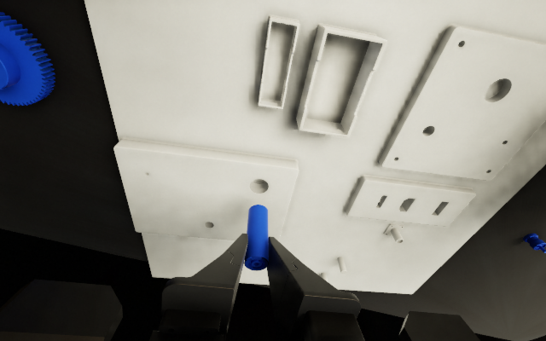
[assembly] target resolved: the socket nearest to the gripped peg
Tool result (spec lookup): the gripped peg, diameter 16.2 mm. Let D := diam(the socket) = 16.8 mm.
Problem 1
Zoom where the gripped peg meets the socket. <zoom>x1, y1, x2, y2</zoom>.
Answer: <zoom>190, 130, 330, 270</zoom>
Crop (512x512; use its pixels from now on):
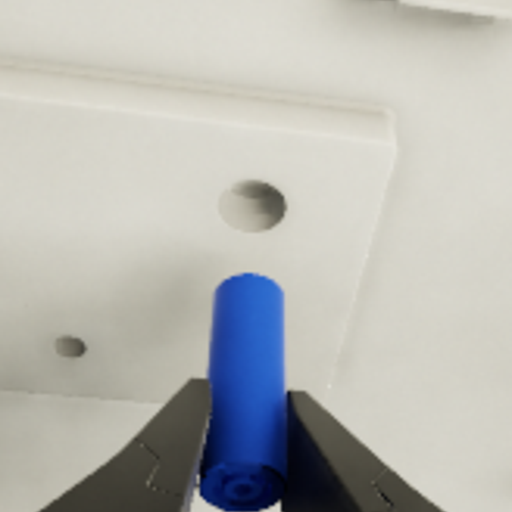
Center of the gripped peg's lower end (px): [248, 297]
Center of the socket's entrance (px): [251, 207]
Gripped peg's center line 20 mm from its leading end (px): [246, 366]
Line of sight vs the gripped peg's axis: 45°
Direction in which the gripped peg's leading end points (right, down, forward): [-0.03, -0.58, 0.81]
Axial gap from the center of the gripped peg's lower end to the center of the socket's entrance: 25 mm
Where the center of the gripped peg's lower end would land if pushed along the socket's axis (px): [251, 224]
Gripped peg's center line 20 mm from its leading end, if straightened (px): [246, 367]

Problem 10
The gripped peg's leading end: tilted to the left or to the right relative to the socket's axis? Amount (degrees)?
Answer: 0°

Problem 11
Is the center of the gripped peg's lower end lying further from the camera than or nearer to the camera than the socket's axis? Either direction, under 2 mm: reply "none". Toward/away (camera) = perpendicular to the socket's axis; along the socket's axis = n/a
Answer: Further

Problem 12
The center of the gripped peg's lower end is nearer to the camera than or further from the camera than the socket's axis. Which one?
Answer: Further
